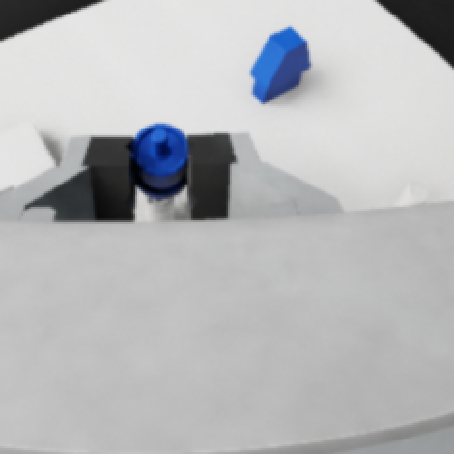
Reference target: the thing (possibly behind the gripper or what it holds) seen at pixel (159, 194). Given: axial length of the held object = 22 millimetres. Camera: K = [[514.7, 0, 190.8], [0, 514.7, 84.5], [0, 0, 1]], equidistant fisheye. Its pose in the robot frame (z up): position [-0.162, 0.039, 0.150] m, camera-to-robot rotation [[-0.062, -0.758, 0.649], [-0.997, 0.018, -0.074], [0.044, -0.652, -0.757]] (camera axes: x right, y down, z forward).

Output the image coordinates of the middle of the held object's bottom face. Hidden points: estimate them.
(161, 173)

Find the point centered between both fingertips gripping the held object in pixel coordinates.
(161, 158)

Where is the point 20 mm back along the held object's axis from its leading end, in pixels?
(160, 138)

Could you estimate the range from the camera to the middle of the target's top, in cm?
14.4 cm

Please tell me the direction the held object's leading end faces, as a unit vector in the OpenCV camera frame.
[-0.03, 0.53, 0.85]

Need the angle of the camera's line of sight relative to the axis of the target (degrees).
28°

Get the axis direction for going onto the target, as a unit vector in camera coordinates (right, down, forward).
[-0.04, 0.65, 0.76]

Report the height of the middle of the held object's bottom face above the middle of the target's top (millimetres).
15.7 mm

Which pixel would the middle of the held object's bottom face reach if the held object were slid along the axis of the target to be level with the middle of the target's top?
(161, 201)

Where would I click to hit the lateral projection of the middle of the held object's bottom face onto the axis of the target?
(158, 165)

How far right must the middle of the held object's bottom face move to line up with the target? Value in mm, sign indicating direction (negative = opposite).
-0.7

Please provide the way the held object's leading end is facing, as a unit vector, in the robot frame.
[0.15, -0.02, -0.99]

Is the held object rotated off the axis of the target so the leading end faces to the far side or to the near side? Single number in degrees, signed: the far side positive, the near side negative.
+9

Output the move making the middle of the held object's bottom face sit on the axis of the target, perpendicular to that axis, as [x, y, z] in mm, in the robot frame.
[2.2, 0.6, 0.0]

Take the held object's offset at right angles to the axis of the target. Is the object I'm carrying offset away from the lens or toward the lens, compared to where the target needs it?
It's offset toward the lens.

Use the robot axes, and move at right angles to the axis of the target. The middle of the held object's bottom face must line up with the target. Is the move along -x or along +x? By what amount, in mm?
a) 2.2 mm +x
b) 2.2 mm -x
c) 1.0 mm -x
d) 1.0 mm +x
a
